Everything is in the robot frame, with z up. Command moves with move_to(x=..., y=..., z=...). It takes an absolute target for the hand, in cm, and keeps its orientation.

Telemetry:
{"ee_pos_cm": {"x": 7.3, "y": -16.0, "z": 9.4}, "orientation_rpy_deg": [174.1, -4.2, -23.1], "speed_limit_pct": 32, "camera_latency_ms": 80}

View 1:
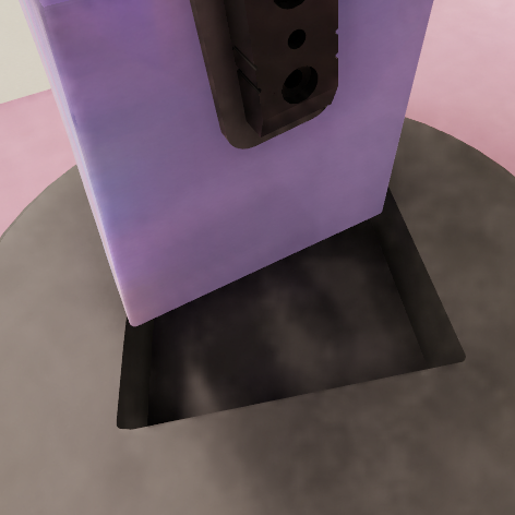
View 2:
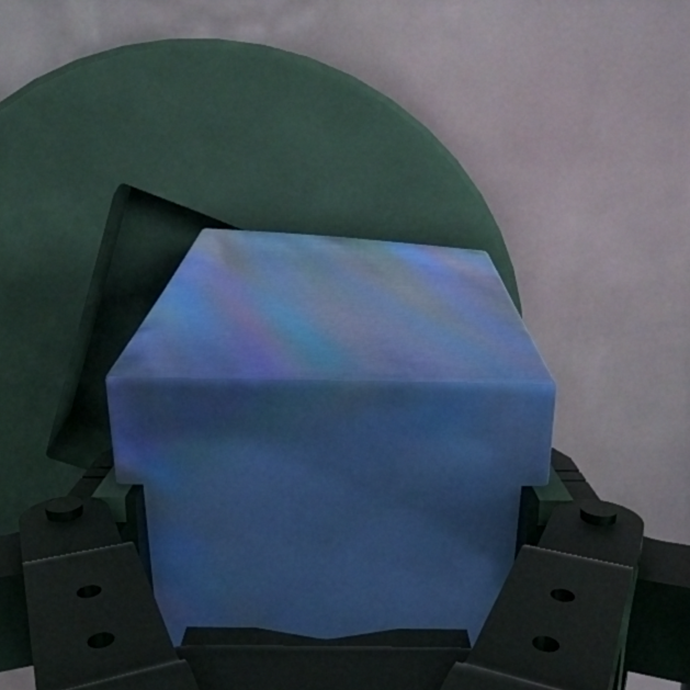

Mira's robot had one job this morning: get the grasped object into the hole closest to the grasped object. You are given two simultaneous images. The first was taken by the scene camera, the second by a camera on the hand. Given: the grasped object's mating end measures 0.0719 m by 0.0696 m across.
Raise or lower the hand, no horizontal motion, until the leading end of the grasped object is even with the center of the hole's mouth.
move_to(x=7.3, y=-16.0, z=8.9)
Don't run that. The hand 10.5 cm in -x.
move_to(x=-3.2, y=-16.0, z=9.4)
